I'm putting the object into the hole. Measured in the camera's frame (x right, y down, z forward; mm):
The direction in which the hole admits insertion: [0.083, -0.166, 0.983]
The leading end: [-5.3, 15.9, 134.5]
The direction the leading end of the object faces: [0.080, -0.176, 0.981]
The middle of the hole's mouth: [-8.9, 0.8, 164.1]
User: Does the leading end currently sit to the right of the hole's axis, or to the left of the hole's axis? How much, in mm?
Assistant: 6.2 mm right
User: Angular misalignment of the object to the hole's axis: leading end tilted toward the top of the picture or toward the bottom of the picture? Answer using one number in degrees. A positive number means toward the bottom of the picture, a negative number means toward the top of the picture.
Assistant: -1
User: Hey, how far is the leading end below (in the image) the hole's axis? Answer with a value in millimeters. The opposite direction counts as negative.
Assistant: 9.9
